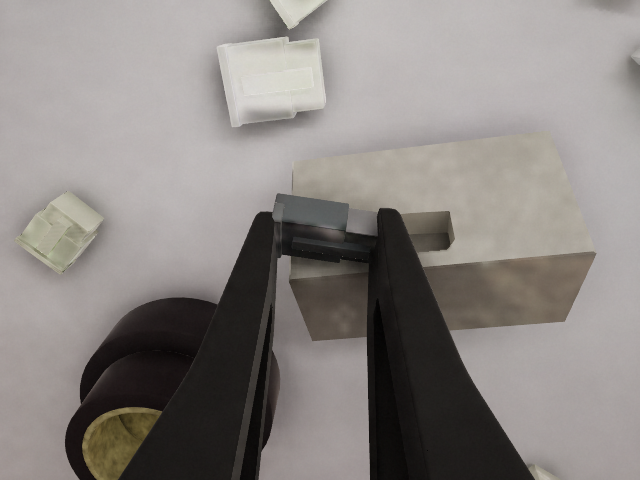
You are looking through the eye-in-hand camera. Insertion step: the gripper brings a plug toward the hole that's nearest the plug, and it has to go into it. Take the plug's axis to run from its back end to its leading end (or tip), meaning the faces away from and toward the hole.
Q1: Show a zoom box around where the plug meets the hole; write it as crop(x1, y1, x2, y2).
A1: crop(40, 60, 430, 450)
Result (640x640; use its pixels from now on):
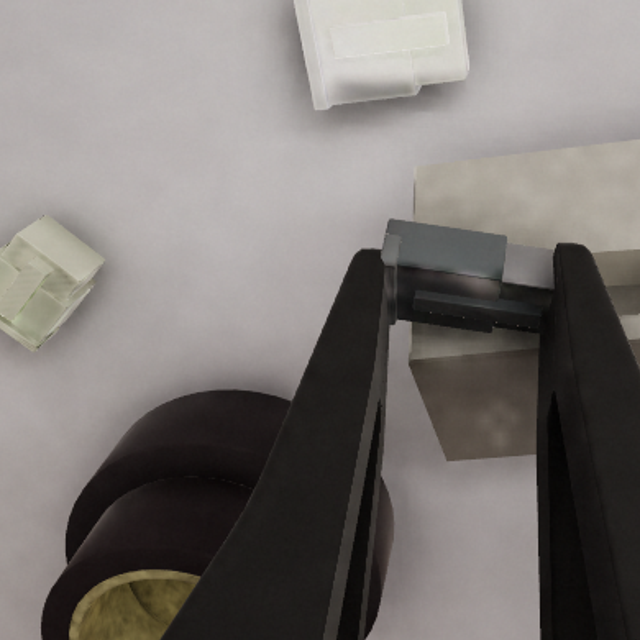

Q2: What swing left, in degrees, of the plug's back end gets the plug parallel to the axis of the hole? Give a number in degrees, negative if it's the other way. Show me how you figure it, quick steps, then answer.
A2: Leading end at (465, 312)
10 mm back along its center line: (471, 265)
If it were straight, that would be at (451, 260)
The difference has a component of 19.6 px right
At about 9.25 px/mm, that's 19.6 / 9.25 = 2.1 mm
Its back end leans asin(2.1 / 10) = 12° that way, so its leading end points left
=> 12

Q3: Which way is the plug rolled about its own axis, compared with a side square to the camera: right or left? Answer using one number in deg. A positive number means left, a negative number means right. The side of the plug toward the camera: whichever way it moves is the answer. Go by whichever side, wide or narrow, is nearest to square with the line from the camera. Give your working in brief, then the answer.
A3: Across its leading end, its midline runs from (384, 300) to (547, 325)
Square to the camera, that would run from (383, 301) to (547, 323)
So it's rolled about 1° left
=> 1

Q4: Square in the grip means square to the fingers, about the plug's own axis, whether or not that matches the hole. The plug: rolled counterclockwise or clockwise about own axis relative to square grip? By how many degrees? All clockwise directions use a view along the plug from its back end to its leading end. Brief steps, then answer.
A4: Across its leading end, its midline runs from (384, 300) to (547, 325)
Square in the fingers, that would run from (382, 308) to (547, 316)
So it's rolled about 7° clockwise
=> Clockwise, 7°

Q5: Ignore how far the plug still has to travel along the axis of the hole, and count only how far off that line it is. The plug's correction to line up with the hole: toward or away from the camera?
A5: Away

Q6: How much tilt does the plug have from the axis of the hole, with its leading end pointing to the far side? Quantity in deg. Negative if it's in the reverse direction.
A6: 5

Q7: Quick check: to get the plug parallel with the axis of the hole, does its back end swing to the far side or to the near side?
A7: Far side

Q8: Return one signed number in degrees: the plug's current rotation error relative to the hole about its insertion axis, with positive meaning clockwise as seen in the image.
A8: 9
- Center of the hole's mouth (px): (584, 285)
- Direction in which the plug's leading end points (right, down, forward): [-0.06, 0.53, 0.85]
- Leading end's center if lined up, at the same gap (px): (582, 268)
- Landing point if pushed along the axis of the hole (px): (470, 329)
